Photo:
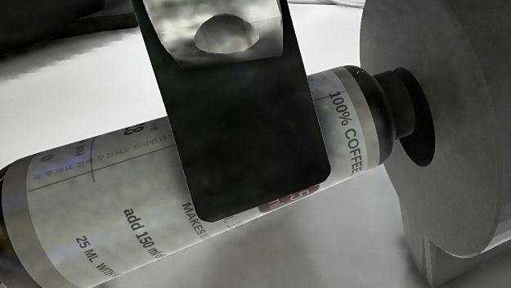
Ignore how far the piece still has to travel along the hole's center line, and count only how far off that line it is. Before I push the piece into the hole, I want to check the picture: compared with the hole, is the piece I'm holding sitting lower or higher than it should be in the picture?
higher
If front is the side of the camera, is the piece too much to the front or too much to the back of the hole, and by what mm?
Too much to the front, 4 mm.
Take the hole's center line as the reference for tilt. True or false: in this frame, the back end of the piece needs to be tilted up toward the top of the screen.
True
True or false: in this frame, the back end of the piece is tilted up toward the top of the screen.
False
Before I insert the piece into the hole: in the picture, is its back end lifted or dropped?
Dropped
